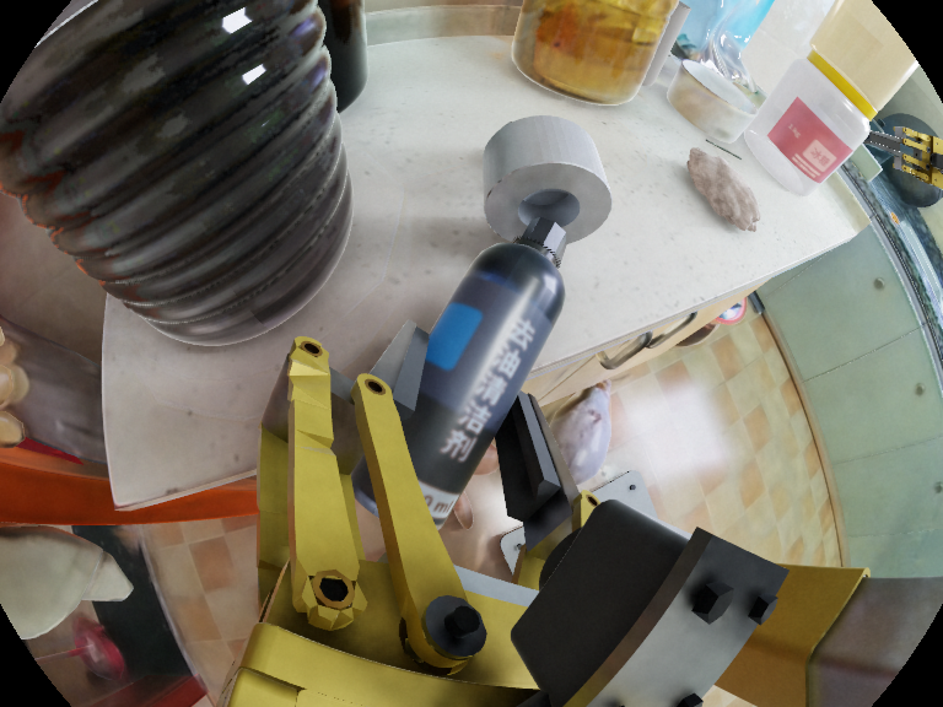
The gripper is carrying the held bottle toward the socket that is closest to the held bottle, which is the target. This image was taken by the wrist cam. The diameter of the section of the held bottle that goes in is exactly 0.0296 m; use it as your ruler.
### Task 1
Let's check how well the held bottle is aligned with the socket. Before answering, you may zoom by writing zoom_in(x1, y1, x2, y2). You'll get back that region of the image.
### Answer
zoom_in(440, 140, 740, 440)
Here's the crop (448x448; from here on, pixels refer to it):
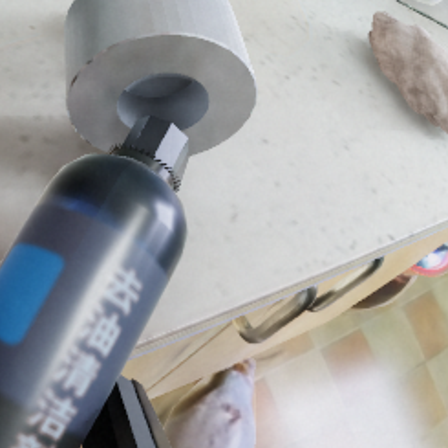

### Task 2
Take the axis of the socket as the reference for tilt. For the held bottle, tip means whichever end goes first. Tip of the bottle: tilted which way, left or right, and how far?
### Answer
32° to the right

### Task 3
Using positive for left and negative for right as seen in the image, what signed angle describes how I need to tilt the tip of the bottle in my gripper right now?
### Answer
32°

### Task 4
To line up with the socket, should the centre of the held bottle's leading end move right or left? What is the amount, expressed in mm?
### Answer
1.9 mm right

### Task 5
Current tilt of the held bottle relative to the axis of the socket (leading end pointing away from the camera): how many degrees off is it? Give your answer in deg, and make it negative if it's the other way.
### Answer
-1

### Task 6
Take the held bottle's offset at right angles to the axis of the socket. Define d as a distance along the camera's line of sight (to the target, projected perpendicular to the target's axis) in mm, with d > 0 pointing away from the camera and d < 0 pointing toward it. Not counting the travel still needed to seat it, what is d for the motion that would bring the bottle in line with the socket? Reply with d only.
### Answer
-9.1

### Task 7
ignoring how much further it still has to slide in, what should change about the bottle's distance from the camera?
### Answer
make it closer

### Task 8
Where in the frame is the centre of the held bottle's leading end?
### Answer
(162, 135)

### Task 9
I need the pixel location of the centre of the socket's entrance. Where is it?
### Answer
(163, 105)

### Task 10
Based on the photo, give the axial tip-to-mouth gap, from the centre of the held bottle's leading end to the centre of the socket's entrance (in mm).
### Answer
5.8

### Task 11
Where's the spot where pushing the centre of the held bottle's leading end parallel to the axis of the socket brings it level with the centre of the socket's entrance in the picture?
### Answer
(160, 122)
